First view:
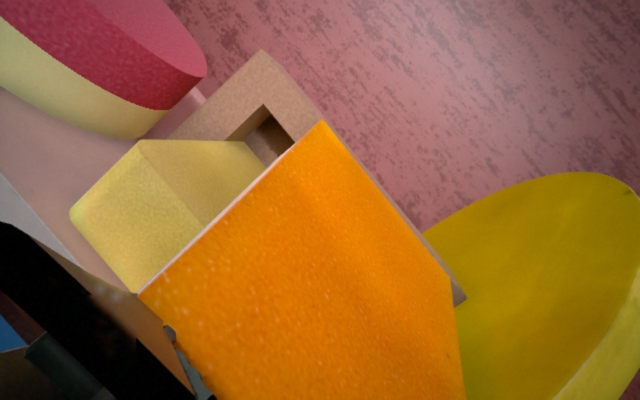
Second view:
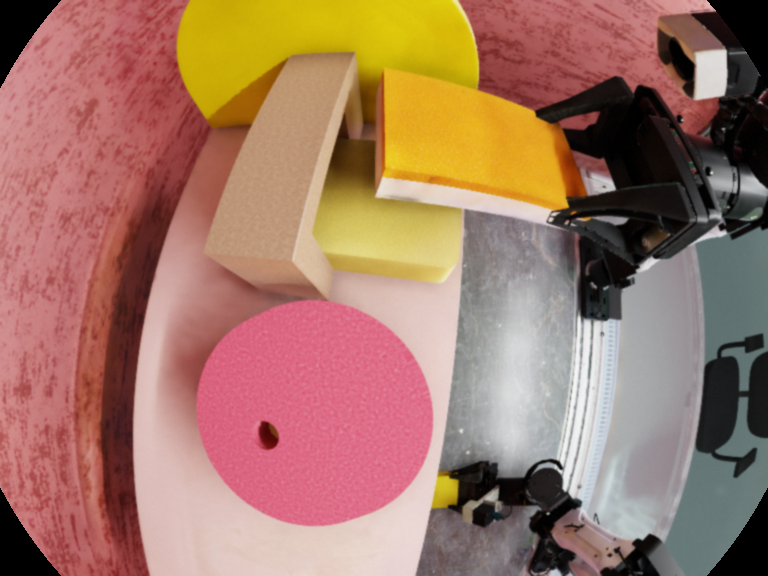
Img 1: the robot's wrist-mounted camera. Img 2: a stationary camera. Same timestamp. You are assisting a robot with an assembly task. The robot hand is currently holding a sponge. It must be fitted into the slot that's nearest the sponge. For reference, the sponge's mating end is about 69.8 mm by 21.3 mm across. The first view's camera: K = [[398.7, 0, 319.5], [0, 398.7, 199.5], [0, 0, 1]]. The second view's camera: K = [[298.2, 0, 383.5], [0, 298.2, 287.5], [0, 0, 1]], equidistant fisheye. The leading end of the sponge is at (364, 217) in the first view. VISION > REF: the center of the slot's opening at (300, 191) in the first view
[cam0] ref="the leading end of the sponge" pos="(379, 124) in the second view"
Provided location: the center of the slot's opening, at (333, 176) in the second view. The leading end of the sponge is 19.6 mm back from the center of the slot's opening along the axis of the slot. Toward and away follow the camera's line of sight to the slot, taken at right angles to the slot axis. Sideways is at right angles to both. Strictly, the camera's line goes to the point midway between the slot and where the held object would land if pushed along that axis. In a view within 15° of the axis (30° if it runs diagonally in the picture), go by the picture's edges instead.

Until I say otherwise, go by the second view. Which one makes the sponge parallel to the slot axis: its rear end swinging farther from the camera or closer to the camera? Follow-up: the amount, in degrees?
Closer, 15°

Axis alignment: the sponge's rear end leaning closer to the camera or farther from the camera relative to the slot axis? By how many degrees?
Farther, 15°

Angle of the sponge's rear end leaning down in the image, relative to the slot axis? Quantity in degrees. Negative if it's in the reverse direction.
3

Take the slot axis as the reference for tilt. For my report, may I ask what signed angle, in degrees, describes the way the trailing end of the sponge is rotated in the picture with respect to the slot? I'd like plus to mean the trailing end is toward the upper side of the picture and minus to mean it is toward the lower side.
-3°

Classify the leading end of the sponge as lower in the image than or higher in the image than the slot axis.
Higher

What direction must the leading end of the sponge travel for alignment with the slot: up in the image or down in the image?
Down

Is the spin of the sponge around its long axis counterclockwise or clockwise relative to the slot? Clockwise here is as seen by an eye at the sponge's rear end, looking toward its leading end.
Clockwise

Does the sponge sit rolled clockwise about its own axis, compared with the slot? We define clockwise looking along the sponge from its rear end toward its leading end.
Yes
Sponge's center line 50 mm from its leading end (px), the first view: (337, 310)
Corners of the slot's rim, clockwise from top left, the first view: (222, 140), (263, 103), (378, 242), (335, 275)
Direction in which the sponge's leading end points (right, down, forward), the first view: [0.22, -0.39, 0.90]
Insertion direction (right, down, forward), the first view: [0.12, -0.15, 0.98]
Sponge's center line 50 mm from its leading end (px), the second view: (476, 144)
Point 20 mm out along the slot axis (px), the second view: (375, 179)
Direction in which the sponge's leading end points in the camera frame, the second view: [-0.97, -0.05, -0.22]
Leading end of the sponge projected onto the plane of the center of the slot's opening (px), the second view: (337, 122)
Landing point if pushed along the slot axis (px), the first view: (365, 208)
